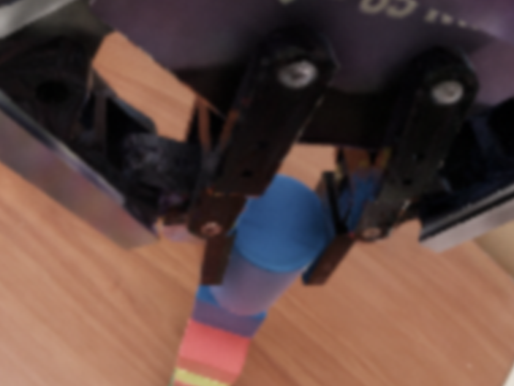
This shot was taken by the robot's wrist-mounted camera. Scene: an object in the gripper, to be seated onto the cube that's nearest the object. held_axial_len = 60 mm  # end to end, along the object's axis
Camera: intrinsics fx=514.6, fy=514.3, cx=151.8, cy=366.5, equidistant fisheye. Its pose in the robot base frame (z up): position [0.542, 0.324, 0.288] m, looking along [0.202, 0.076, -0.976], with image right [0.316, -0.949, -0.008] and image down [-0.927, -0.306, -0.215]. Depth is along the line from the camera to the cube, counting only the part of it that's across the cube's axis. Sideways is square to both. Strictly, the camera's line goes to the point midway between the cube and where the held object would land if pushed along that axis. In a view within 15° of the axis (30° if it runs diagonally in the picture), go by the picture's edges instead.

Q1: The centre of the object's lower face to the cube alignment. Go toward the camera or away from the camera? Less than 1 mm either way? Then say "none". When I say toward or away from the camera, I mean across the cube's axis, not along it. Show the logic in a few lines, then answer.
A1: Leading end at [245, 278], cube at [240, 276]
Gap along the axis ≈ 7.8 mm
Pushed straight on, it lands at [242, 285]
Its miss has a component of 7.2 px toward the camera
Scale that way ≈ 2.24 px/mm
Offset = 7.2 / 2.24 = 3.2 mm
Final answer: Away
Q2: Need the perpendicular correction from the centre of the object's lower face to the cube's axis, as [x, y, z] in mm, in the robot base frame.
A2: [3.4, 2.0, 0.0]
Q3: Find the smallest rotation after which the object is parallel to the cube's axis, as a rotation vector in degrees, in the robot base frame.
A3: [-2, 7, 0]
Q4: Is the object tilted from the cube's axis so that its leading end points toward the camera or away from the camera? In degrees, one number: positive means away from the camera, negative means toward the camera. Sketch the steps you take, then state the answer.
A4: If it were straight, the object would be seen about 24° from end-on
It's seen about 18° from end-on
Its tail end leans 24 - 18 = 6° toward the camera, so its leading end points away from the camera
Final answer: 6
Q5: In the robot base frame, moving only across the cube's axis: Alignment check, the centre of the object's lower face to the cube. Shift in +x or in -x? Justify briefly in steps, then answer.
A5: Move right ≈ -2.3 mm, along [-0.10, -1.00, 0.00]
Move away from the camera ≈ 3.2 mm, along [1.00, -0.10, 0.00]
x: -2.3 × -0.1 + 3.2 × 1.0 = 3.4 mm
Final answer: +x
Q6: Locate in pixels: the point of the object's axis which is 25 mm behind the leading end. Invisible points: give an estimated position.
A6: [256, 259]
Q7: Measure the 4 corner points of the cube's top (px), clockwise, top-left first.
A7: [214, 235], [283, 256], [266, 320], [194, 297]
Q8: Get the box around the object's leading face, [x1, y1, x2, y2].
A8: [207, 241, 282, 315]
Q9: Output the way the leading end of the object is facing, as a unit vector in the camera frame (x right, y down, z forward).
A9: [0.02, 0.09, 1.00]
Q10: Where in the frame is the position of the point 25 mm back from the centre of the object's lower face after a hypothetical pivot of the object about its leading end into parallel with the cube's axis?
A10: [257, 250]
